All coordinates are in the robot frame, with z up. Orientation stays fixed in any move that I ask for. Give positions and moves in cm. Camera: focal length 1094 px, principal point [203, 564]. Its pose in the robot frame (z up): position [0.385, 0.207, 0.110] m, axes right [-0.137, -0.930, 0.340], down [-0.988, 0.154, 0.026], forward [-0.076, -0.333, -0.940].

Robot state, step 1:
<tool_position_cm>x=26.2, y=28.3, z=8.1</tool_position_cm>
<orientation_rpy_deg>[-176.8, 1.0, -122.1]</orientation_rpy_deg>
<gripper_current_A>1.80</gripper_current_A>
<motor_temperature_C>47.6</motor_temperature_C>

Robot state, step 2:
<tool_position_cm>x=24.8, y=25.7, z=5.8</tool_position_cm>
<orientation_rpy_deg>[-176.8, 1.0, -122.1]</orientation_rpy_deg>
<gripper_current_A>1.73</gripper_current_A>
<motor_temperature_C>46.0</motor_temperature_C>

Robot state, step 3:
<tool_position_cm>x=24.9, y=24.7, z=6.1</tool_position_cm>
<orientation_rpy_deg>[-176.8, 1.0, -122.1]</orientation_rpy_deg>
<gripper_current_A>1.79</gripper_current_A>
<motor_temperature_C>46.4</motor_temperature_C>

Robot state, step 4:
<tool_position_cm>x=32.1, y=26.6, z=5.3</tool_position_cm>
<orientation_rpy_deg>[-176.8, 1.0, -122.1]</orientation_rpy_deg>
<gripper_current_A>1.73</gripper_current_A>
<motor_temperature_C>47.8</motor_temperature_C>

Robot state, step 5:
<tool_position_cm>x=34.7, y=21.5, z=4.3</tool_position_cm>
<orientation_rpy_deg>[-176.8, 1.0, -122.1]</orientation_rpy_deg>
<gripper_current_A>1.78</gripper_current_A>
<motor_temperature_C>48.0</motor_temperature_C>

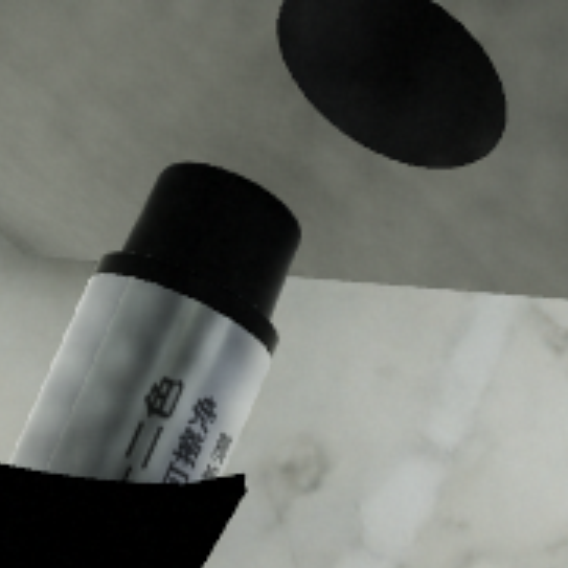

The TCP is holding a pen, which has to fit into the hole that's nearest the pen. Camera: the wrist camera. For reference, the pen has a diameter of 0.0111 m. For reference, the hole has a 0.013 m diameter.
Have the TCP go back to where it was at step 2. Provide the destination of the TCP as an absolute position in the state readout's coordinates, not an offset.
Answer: x=24.8, y=25.7, z=5.8

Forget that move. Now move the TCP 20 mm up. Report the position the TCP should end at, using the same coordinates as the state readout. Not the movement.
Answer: x=34.7, y=21.5, z=6.3

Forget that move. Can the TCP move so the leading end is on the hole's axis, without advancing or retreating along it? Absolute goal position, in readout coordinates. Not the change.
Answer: x=34.6, y=21.4, z=5.2
